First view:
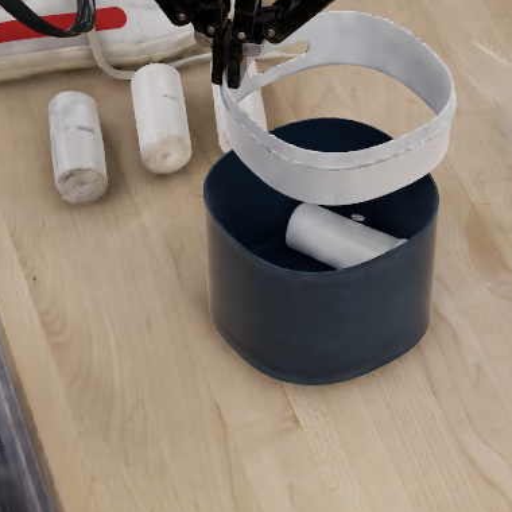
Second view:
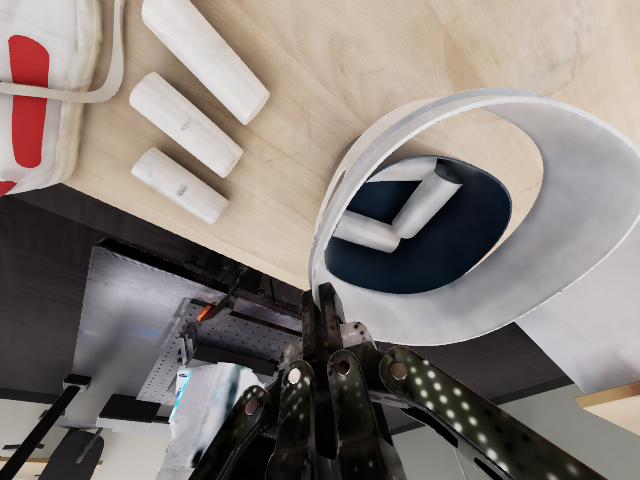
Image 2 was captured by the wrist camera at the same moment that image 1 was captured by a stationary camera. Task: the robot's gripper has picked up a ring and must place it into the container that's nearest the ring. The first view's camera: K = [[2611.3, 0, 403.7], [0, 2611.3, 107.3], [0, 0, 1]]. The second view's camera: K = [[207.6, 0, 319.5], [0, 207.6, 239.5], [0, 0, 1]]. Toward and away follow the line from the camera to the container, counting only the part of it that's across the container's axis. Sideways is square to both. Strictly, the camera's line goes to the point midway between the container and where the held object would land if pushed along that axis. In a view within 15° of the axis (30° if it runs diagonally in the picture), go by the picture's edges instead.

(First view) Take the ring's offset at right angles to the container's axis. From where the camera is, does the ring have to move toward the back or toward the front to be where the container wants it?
front
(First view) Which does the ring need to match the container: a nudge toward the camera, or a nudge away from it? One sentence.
It needs a nudge toward the camera.
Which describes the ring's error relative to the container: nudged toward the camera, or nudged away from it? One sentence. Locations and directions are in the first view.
It's nudged away from the camera.
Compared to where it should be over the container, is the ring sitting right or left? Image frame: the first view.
right
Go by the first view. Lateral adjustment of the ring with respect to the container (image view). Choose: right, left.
Left
